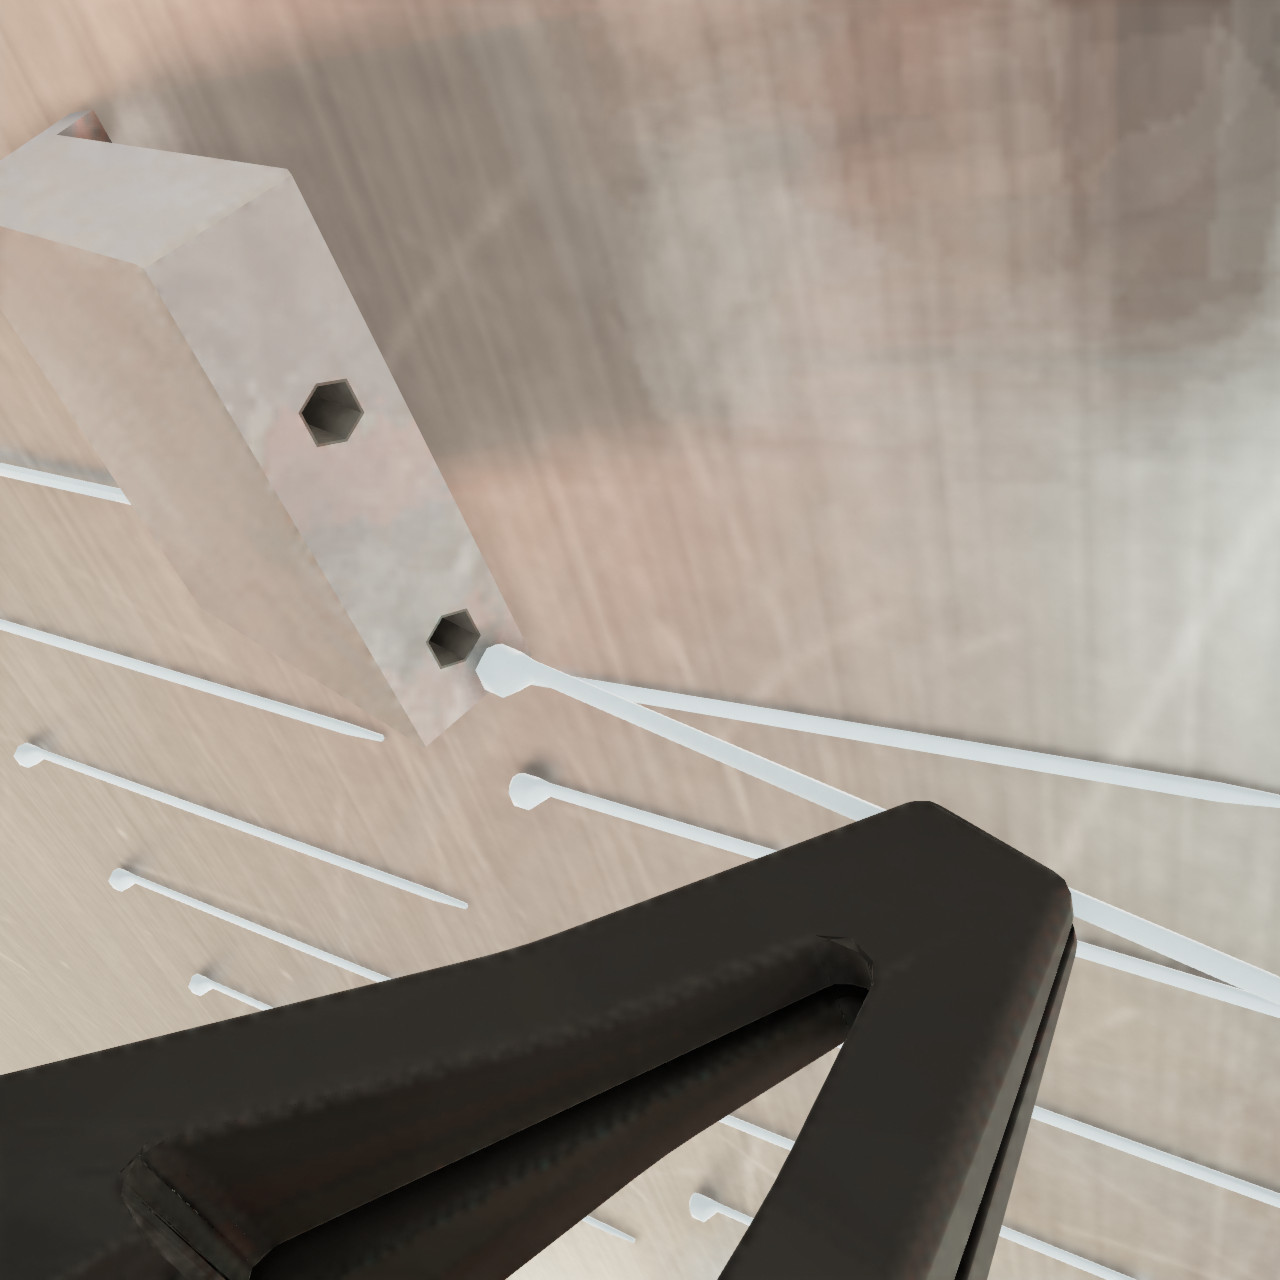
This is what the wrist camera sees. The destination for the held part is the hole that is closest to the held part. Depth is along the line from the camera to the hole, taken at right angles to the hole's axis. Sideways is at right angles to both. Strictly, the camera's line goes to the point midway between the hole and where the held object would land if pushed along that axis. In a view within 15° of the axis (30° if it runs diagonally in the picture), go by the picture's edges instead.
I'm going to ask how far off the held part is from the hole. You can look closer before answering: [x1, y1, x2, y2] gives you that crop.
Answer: [350, 490, 780, 920]
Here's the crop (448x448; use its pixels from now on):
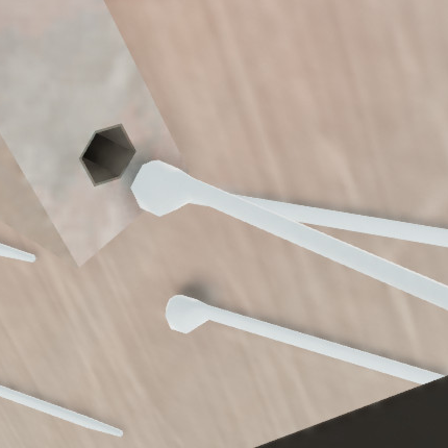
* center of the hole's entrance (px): (107, 154)
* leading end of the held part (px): (140, 180)
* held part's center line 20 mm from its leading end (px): (300, 249)
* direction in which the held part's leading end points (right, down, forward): [-0.74, -0.29, 0.60]
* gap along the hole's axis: 0.6 mm
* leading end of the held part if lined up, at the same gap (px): (111, 156)
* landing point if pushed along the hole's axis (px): (137, 178)
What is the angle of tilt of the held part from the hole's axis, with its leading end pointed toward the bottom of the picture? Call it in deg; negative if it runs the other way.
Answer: +3.1
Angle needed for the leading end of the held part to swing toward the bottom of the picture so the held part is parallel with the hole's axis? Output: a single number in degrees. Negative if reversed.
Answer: -3.1
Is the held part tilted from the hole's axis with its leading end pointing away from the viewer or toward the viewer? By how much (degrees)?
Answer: 6.9 deg toward
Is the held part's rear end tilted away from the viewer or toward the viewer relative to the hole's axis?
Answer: away
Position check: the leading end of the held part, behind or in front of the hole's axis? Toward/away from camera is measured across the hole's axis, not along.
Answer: behind
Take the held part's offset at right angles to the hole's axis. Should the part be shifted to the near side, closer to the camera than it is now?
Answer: Yes
